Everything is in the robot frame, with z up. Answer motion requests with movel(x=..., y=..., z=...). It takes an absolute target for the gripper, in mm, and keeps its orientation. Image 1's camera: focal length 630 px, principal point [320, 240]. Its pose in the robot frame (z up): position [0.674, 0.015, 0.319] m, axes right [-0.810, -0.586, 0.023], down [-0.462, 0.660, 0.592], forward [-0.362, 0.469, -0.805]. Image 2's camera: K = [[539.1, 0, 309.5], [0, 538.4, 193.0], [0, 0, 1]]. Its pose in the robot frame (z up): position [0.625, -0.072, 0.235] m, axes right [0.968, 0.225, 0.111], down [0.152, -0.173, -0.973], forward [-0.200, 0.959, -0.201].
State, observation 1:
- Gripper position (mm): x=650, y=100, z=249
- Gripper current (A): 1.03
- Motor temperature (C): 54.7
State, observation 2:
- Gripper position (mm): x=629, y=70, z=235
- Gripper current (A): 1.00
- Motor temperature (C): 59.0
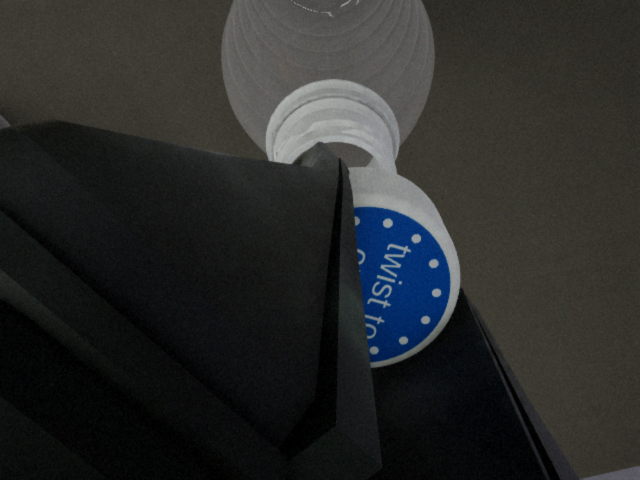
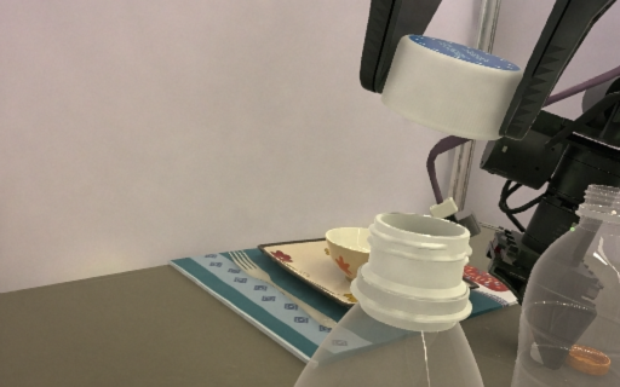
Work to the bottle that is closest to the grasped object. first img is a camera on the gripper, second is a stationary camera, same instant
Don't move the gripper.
movel(x=629, y=70, z=235)

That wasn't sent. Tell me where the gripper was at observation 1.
x=650, y=100, z=249
